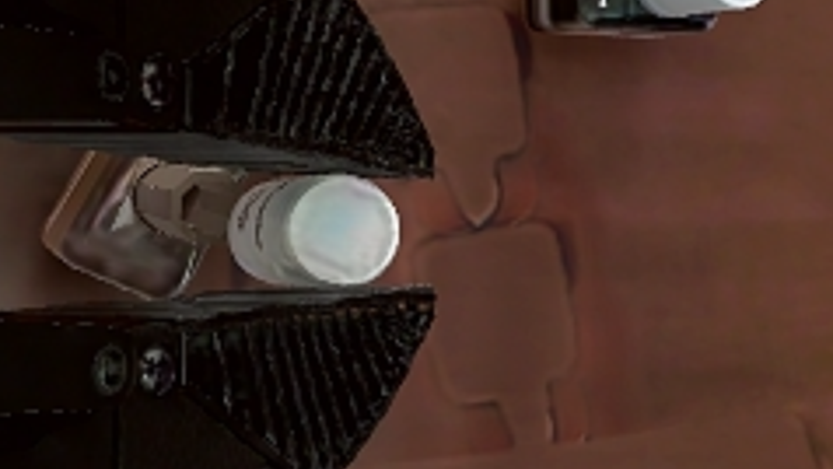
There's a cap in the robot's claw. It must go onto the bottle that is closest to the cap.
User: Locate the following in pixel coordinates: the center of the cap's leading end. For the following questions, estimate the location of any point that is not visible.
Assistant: (283, 232)

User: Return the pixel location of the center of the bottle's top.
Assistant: (210, 207)

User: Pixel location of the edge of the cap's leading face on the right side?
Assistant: (336, 229)

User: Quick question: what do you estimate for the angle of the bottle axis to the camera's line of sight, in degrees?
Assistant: 13 degrees

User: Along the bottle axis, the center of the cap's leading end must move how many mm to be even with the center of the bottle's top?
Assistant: Can't tell exactly from nearly end-on: about 0 to 20 mm. A look from the side would help.

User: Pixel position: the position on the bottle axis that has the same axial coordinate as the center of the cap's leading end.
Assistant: (230, 212)

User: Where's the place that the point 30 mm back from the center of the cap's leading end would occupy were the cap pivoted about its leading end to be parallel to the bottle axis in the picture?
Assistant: (346, 249)

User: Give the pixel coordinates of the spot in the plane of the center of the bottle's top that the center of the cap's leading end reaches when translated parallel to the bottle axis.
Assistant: (261, 226)

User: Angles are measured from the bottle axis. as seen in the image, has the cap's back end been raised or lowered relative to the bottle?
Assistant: it's been raised.

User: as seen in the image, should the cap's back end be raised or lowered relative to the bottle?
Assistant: it should be lowered.

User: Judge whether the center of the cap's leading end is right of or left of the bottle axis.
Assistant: Right

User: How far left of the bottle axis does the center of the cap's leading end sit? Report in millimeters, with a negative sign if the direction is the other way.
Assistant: -8

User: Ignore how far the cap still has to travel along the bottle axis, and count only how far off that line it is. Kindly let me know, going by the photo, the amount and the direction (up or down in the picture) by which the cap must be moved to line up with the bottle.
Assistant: Up, 3 mm
